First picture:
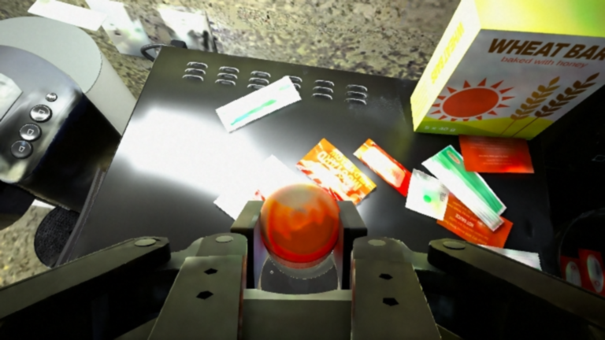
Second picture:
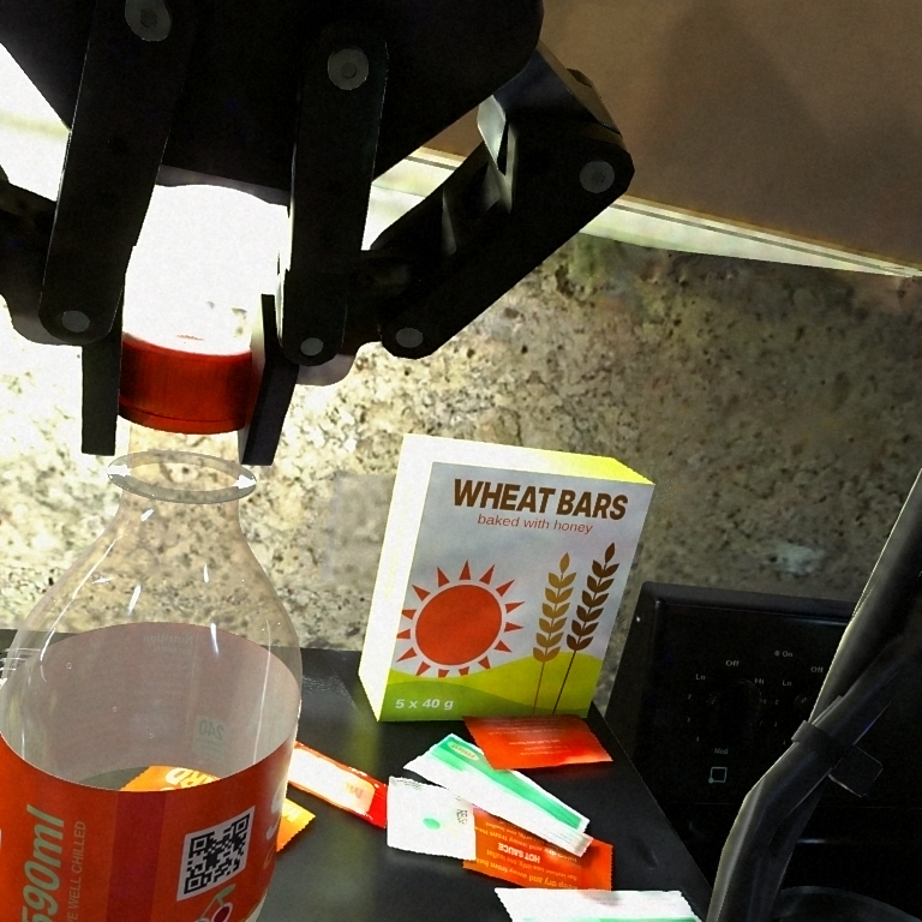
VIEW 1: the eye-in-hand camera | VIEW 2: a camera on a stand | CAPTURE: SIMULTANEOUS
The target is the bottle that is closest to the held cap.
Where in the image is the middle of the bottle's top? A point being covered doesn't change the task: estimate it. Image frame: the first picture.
[304, 238]

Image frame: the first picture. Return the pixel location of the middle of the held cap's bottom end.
[299, 229]

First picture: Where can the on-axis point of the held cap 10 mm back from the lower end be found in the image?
[300, 224]

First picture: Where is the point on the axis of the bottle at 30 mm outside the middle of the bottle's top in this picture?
[306, 218]

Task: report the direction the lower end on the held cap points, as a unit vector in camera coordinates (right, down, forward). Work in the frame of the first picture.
[-0.02, 0.36, 0.93]

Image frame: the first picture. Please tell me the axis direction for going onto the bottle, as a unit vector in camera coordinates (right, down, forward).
[-0.02, 0.41, 0.91]

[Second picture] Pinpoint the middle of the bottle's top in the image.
[184, 471]

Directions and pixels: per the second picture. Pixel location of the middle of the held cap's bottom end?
[181, 412]

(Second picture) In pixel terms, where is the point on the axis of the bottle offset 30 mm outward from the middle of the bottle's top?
[198, 345]

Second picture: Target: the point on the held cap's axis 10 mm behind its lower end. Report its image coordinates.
[186, 370]

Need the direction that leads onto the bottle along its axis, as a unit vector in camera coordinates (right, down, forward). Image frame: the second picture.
[-0.20, 0.94, 0.27]

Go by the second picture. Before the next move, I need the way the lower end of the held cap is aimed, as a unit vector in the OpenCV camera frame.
[-0.22, 0.92, 0.31]

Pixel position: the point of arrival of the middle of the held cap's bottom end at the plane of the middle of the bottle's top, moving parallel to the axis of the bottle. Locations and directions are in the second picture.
[175, 470]

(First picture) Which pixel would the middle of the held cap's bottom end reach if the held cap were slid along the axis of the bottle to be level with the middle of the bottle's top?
[299, 237]

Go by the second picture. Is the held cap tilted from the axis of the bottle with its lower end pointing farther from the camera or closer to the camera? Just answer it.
farther
